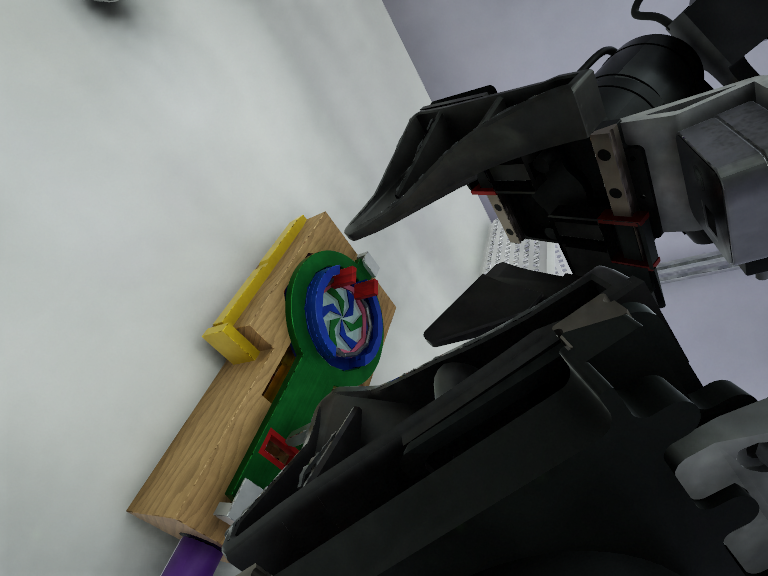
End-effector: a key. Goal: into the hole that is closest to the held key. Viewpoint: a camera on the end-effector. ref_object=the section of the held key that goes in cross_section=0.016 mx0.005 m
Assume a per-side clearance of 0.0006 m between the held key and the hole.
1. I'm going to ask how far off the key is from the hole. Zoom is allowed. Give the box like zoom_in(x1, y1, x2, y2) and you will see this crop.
zoom_in(230, 400, 330, 500)
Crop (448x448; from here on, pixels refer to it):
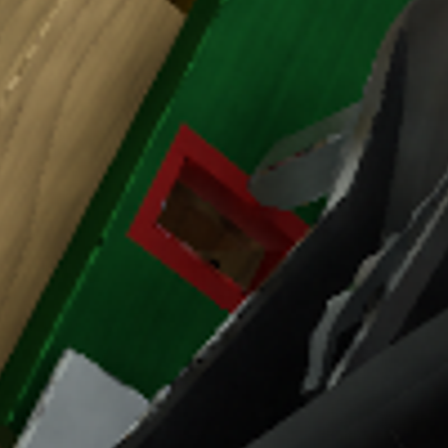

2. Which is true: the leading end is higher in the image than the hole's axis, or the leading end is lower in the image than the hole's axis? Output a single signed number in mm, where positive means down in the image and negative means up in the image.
-1

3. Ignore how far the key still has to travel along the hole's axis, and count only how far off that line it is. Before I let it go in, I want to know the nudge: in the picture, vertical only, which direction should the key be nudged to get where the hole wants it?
Down

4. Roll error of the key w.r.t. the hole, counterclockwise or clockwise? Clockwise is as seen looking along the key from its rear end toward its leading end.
Clockwise

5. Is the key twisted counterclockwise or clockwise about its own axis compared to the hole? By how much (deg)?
Clockwise, 16°

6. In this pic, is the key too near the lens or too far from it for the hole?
Too far

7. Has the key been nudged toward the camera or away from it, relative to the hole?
Away from it

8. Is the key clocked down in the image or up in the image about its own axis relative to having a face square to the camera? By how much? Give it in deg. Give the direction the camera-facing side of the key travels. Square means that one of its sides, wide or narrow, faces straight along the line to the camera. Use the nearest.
Down, 28°

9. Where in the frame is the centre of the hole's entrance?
(229, 235)

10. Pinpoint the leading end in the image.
(292, 225)

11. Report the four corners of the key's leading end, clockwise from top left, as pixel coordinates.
(254, 163), (344, 262), (329, 288), (238, 187)

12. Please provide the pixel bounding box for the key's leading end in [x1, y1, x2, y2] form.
[238, 163, 344, 288]

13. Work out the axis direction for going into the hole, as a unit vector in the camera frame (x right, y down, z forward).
[-0.81, 0.22, 0.54]

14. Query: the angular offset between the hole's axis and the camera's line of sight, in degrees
41°

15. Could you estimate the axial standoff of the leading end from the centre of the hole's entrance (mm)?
7 mm

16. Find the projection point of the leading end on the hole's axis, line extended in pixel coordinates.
(273, 235)

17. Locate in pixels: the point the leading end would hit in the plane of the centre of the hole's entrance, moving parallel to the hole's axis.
(248, 226)
